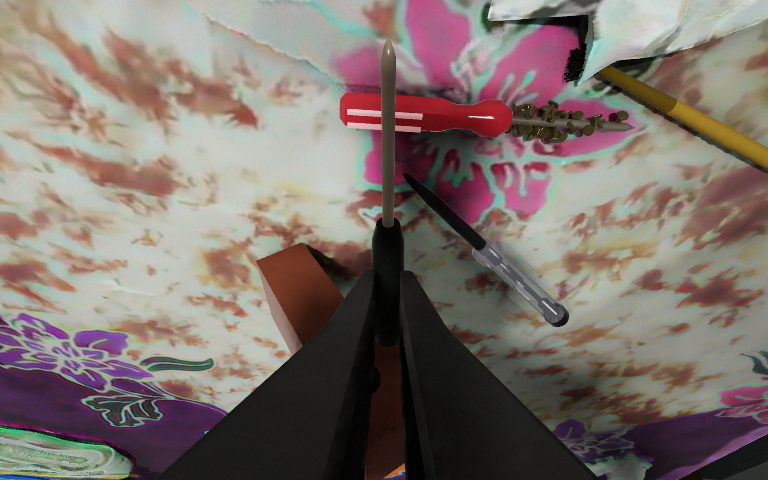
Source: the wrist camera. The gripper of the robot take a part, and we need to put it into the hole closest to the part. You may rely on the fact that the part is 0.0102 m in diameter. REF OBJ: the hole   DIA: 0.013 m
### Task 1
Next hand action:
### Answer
Shift the part 8.5 mm left and 1.4 mm closer to the camera. Then slide it straight in.
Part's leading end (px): (387, 337)
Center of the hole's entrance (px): (363, 379)
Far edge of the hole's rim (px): (363, 363)
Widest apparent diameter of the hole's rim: 36 px
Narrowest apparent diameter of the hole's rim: 33 px
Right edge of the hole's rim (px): (381, 379)
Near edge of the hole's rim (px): (363, 396)
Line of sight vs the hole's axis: 28 deg
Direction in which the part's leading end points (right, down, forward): [0.01, 0.73, 0.68]
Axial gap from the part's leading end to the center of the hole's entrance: 25.2 mm
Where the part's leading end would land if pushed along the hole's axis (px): (386, 375)
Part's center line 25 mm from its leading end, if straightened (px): (389, 288)
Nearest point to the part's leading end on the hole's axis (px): (361, 341)
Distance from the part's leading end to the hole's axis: 8.6 mm
